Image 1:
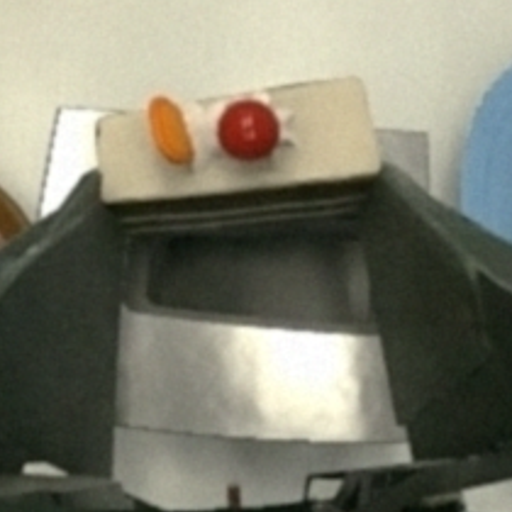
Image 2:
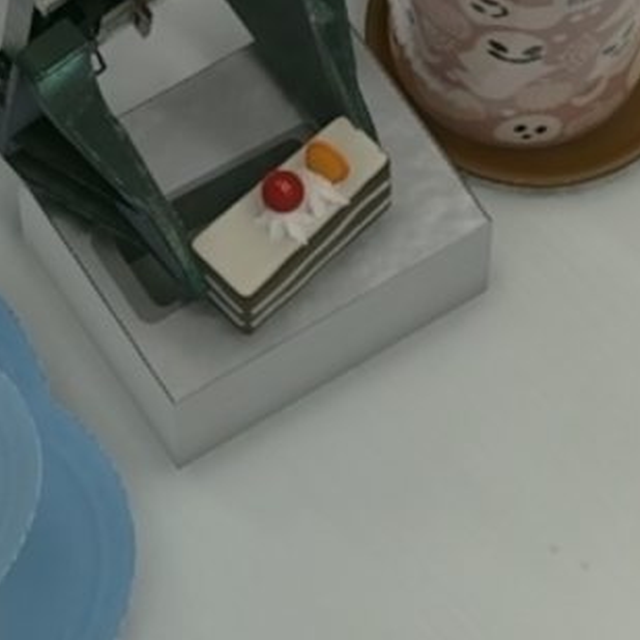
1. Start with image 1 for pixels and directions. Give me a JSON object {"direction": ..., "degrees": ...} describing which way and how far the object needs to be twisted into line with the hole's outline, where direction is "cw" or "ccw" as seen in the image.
{"direction": "cw", "degrees": 12}
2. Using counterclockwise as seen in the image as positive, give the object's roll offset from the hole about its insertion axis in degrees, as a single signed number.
12
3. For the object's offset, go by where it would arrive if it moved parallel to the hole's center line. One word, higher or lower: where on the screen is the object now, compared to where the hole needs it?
higher
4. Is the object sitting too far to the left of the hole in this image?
Yes
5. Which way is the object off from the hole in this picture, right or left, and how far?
Left, 9.9 mm
